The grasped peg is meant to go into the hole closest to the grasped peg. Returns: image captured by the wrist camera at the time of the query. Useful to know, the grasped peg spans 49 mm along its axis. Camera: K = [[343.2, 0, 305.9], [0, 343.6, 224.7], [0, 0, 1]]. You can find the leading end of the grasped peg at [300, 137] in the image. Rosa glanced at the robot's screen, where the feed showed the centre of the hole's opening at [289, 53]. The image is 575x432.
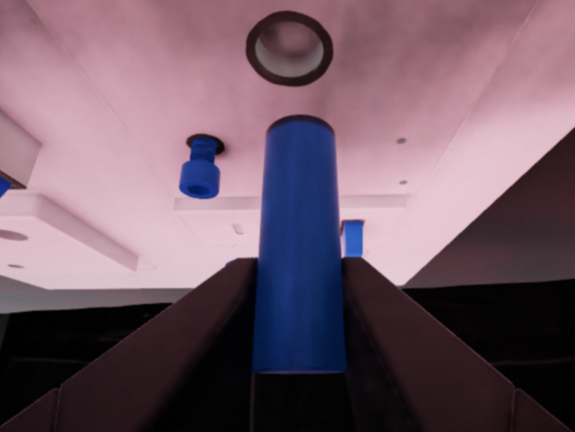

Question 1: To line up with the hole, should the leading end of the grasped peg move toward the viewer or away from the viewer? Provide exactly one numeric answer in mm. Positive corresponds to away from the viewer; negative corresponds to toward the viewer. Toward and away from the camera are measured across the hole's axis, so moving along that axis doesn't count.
-1.7
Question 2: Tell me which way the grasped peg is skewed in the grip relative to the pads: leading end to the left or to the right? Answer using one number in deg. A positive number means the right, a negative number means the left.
-0.6
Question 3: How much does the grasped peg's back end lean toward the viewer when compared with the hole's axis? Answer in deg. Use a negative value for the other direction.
2.2
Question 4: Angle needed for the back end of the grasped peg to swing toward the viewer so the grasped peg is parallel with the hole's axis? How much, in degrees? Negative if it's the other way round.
-2.2
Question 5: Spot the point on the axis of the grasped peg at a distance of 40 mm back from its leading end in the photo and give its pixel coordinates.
[300, 315]
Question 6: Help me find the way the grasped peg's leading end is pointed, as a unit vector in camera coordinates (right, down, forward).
[-0.01, -0.91, 0.42]
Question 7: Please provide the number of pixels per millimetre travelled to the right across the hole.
4.0
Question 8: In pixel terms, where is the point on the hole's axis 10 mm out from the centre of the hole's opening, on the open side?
[288, 83]
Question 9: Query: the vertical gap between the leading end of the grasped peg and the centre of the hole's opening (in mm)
24.5 mm
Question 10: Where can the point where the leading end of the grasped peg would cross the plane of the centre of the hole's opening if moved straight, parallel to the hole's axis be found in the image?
[300, 59]
